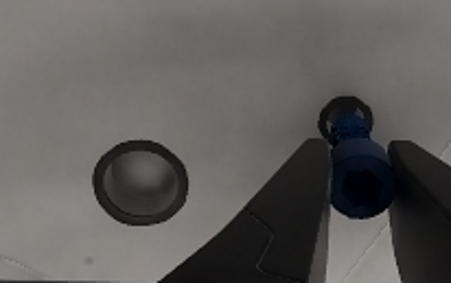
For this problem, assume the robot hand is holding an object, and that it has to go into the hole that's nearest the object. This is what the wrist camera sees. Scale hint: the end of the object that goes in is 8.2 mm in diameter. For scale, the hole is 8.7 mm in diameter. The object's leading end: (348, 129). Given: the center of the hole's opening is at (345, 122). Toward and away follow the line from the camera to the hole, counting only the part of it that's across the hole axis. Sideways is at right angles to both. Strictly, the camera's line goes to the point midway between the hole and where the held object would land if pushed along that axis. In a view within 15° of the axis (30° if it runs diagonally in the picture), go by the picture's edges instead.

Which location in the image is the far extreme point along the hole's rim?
(353, 138)

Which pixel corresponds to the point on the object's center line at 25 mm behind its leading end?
(359, 178)

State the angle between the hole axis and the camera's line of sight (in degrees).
24°

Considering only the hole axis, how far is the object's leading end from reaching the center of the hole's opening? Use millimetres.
3.2 mm

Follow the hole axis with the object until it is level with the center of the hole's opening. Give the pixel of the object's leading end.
(346, 124)

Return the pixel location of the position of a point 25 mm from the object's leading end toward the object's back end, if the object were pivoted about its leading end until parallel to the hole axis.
(371, 182)

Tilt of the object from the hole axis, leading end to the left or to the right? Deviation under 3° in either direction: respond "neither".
Right

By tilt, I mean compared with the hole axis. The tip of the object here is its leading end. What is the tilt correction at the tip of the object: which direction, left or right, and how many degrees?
Left, 4°

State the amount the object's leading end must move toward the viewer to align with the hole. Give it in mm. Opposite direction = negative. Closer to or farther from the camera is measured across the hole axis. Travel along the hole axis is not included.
0.3
